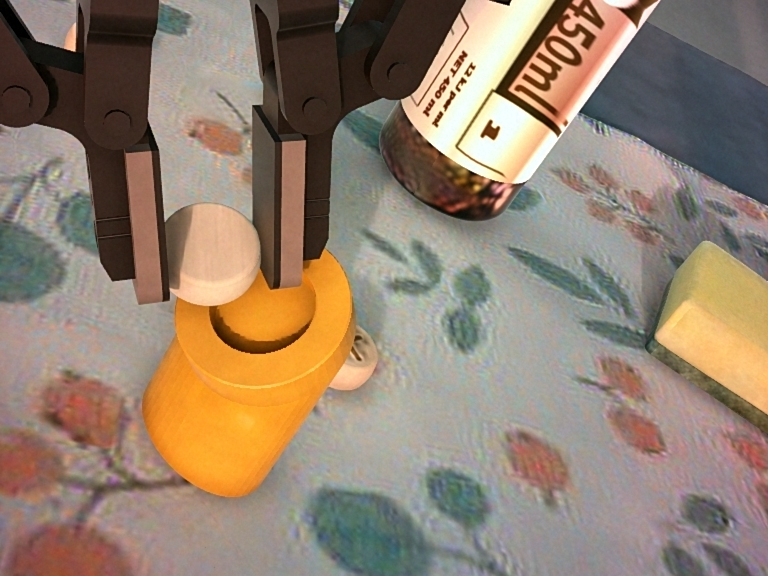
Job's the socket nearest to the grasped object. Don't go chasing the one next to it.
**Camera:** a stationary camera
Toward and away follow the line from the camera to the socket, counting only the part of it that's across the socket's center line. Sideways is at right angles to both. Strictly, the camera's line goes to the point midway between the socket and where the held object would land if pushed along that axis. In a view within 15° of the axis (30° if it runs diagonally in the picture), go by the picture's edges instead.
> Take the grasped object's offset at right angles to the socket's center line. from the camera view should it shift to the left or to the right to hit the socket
to the right

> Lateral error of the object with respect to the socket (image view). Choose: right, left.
Left

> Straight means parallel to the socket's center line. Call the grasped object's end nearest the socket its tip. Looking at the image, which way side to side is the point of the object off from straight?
Left

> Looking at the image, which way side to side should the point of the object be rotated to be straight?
Right

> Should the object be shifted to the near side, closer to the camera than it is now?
Yes

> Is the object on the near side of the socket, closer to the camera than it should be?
No
